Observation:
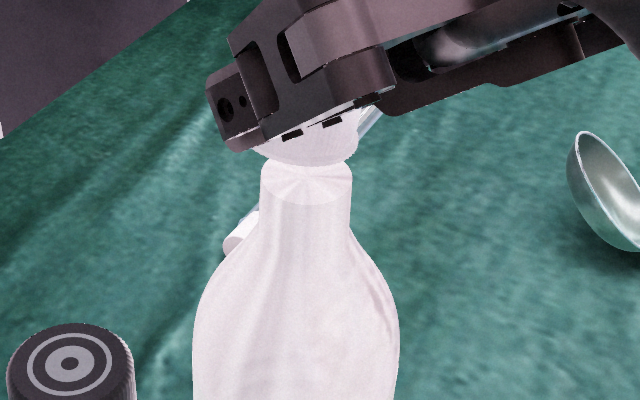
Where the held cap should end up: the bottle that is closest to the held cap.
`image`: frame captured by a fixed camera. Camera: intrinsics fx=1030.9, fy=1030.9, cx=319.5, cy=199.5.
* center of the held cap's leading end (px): [297, 132]
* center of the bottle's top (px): [306, 175]
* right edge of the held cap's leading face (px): [357, 142]
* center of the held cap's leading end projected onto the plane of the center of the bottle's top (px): [295, 165]
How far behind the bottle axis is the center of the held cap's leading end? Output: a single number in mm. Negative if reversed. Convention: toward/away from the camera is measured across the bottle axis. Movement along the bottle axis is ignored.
4.2
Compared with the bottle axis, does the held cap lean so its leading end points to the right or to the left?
left
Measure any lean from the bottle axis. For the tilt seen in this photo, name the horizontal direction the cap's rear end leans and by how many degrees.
Right, 7°
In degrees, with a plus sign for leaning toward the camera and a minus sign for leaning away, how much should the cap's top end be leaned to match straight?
+5°
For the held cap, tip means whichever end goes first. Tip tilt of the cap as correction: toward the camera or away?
As correction, the tip should be tilted 5° away from the camera.
